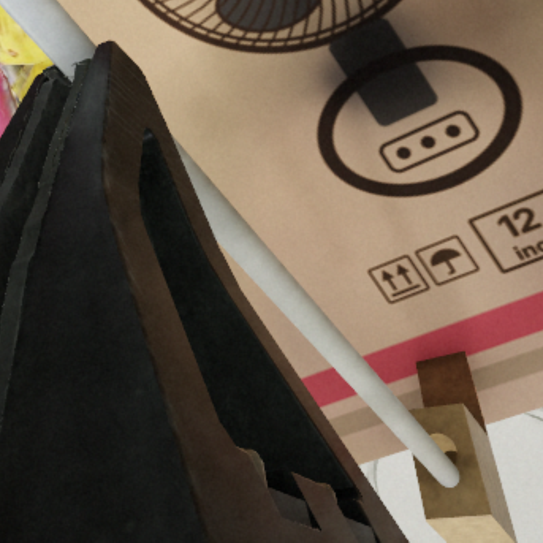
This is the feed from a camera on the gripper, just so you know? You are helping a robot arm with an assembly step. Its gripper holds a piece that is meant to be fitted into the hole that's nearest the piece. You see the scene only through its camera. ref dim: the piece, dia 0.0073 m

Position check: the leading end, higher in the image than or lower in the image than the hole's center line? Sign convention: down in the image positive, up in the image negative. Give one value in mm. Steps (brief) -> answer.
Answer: Leading end at (447, 474), hole at (439, 451)
Gap along the axis ≈ 1.4 mm
Pushed straight in, it lands at (448, 475)
Its miss has a component of 25.4 px down in the image
Scale that way ≈ 3.68 px/mm
Offset = 25.4 / 3.68 = 6.9 mm
Answer: 6.9
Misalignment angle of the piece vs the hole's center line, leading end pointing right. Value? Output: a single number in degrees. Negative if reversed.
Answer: -1
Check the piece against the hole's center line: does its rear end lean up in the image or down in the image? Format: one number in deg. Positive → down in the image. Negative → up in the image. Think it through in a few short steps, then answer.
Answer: Leading end at (447, 474)
50 mm back along its center line: (398, 419)
If it were straight, that would be at (392, 410)
The difference has a component of 9.8 px down in the image
At about 3.91 px/mm, that's 9.8 / 3.91 = 2.5 mm
Its rear end leans asin(2.5 / 50) = 3° that way, so its leading end points up in the image
Answer: 3
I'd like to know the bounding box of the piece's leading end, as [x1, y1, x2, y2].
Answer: [435, 460, 459, 487]
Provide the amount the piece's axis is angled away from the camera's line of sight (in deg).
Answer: 19 degrees
